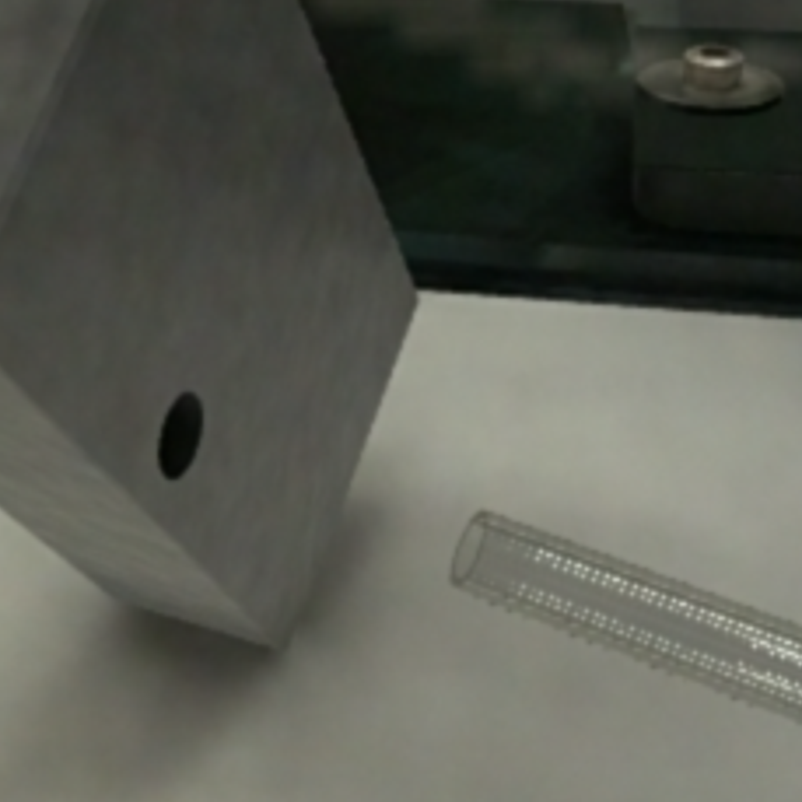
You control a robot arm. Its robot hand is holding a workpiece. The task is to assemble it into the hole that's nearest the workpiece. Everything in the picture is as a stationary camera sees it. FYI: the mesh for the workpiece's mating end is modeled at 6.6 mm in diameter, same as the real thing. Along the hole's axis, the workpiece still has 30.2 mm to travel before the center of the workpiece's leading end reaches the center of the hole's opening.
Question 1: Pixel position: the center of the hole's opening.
(181,436)
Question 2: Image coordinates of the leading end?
(469,549)
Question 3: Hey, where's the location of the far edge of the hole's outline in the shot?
(200,441)
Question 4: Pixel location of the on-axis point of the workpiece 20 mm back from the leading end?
(717,643)
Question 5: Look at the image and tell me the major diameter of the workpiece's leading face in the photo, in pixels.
85 px
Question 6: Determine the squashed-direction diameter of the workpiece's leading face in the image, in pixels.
25 px
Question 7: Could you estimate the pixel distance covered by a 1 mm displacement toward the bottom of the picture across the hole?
11.2
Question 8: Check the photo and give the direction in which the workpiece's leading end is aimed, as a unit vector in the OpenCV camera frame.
[-0.86, -0.34, 0.38]
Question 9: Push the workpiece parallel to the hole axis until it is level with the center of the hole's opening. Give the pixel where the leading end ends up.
(133,459)
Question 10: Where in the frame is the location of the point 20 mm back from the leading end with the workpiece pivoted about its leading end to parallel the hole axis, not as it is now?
(727,618)
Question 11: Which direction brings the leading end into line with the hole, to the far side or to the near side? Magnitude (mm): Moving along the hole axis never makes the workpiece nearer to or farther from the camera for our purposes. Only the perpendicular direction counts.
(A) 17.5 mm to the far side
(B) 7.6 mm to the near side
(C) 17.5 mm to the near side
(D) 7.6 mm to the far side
D
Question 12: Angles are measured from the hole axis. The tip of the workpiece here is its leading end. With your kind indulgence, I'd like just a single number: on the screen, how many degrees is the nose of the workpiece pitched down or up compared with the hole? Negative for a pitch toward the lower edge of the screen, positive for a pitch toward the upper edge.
+5°
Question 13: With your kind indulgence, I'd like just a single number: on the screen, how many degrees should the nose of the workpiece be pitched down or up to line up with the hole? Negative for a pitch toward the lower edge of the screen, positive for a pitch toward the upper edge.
-5°
